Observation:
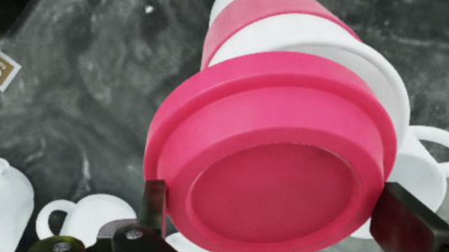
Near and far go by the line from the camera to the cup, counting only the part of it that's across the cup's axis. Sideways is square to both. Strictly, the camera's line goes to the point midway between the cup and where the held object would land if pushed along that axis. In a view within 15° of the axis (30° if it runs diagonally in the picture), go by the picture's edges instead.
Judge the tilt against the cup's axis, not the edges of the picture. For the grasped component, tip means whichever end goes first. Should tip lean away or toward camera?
away
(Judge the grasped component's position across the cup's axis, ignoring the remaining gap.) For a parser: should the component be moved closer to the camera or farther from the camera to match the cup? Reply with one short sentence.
It should be moved farther from the camera.
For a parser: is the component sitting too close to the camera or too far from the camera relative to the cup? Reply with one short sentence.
It is too close to the camera.
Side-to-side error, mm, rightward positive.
-16.4 mm
